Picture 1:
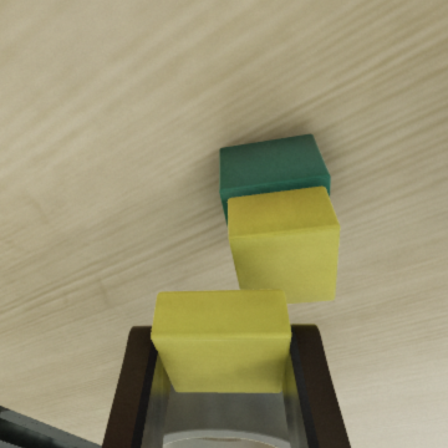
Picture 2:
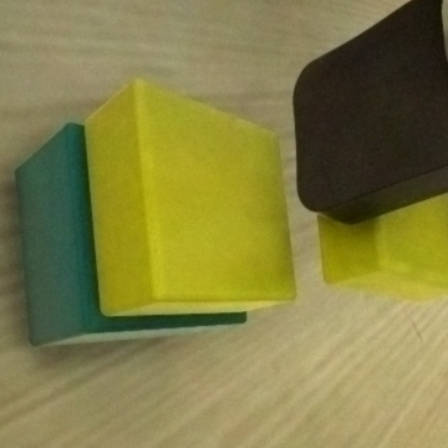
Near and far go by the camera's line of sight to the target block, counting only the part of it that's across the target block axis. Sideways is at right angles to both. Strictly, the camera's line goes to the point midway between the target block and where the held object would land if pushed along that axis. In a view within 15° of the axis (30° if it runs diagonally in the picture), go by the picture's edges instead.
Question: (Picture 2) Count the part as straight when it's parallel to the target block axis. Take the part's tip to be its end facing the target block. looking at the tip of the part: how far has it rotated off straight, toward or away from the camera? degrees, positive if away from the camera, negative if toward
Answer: -2°
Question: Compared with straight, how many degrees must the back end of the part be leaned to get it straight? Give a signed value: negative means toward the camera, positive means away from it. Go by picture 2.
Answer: -2°
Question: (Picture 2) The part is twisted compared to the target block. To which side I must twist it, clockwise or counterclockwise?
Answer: Counterclockwise
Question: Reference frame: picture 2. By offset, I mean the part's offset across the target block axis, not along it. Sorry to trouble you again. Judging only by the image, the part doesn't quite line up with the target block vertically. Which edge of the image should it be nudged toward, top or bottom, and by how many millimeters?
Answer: Top, 8 mm
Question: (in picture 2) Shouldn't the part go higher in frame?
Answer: Yes
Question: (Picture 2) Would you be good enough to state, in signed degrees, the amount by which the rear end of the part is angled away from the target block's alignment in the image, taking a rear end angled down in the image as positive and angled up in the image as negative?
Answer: -3°
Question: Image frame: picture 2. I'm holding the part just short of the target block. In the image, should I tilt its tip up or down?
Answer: Up
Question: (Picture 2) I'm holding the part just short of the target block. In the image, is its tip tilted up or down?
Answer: Down
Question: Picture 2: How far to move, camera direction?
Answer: 15 mm toward the camera.
